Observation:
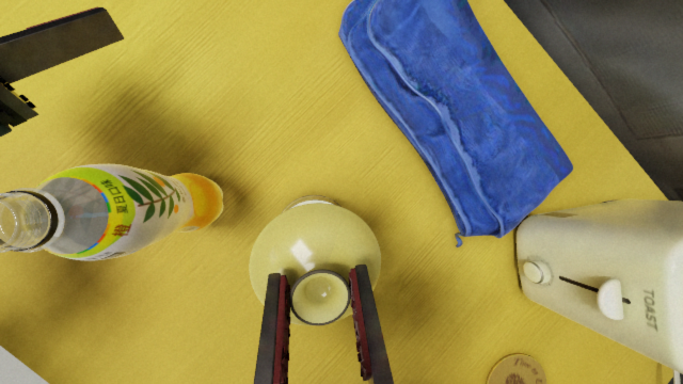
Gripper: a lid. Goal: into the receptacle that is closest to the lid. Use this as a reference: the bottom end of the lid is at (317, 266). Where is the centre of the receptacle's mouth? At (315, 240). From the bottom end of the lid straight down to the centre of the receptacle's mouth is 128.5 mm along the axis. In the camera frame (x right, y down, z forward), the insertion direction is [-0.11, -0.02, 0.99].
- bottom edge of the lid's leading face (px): (317, 323)
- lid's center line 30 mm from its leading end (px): (320, 297)
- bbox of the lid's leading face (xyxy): [249, 203, 380, 324]
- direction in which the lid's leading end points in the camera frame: [-0.14, -0.17, 0.97]
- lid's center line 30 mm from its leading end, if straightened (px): (318, 287)
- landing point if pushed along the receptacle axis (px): (315, 228)
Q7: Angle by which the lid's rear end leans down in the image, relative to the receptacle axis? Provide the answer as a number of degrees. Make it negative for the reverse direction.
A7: 9
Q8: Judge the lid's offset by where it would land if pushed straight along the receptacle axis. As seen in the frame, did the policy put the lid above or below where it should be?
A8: Above
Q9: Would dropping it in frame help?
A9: Yes
